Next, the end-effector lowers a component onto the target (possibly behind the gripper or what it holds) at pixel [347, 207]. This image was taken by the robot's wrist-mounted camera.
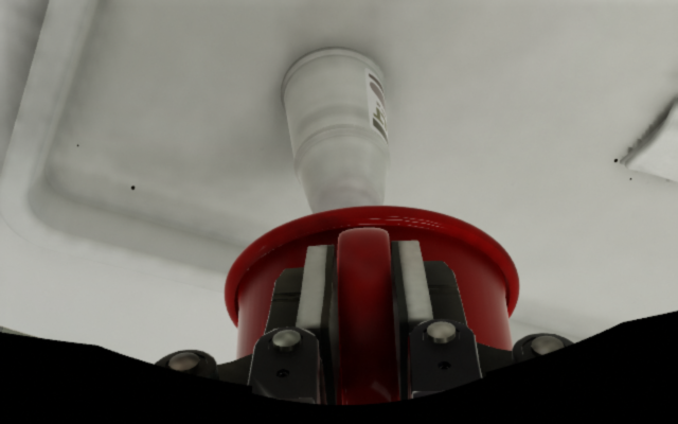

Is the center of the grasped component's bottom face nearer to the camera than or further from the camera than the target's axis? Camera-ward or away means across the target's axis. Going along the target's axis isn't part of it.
Nearer
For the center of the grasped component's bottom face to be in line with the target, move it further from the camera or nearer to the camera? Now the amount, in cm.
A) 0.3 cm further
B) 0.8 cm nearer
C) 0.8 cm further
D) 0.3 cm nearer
C
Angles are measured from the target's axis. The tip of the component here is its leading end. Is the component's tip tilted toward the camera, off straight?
Yes.
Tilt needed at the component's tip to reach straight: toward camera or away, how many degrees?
Away, 6°
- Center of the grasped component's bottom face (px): [370, 291]
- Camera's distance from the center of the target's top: 29.2 cm
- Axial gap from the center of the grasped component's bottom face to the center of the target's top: 4.7 cm
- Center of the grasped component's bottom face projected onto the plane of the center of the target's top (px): [358, 190]
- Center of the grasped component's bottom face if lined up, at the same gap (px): [358, 309]
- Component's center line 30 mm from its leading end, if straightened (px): [380, 371]
